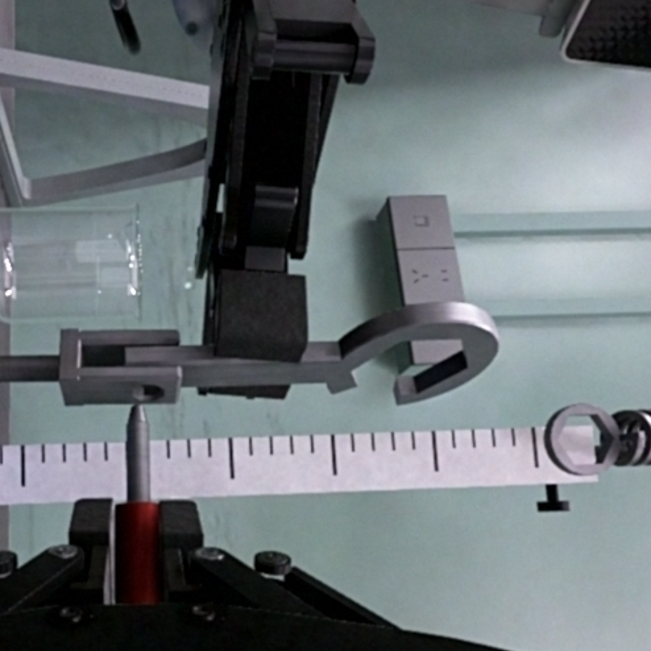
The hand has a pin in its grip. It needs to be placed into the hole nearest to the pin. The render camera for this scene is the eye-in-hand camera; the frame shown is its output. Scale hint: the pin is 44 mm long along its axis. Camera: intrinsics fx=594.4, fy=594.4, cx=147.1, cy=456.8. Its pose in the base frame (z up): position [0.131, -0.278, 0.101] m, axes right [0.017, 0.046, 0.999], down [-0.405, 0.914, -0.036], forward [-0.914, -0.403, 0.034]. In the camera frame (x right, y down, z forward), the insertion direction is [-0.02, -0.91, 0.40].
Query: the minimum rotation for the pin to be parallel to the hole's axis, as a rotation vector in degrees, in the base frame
[0, 0, -10]
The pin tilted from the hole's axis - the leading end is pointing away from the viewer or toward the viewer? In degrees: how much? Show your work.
If it were straight, the pin would be seen about 61° from end-on
It's seen about 71° from end-on
Its rear end leans 71 - 61 = 10° away from the viewer, so its leading end points toward the viewer
=> toward, 10°
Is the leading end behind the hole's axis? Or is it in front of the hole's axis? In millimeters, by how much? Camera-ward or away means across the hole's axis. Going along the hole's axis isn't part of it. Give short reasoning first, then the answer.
Leading end at (137, 405), hole at (148, 392)
Gap along the axis ≈ 3.3 mm
Pushed straight in, it lands at (137, 392)
Its miss has a component of 0.3 px toward the viewer
Scale that way ≈ 2.31 px/mm
Offset = 0.3 / 2.31 = 0.1 mm
=> in front, 0.1 mm
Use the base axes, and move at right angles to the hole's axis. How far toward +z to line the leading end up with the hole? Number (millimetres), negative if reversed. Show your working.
Move to the right ≈ 2.5 mm, along [0.02, 0.03, 1.00]
Move away from the viewer ≈ 0.1 mm, along [-1.00, 0.00, 0.02]
z: 2.5 × 1.0 + 0.1 × 0.02 = 2.5 mm
=> 2.5
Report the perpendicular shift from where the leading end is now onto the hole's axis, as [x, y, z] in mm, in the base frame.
[-0.1, 0.1, 2.5]
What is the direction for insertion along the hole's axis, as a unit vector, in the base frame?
[0.00, -1.00, 0.03]
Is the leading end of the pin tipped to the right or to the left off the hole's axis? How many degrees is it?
0°
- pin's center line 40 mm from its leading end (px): (139, 595)
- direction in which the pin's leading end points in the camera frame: [-0.02, -0.97, 0.24]
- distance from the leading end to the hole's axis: 2.5 mm
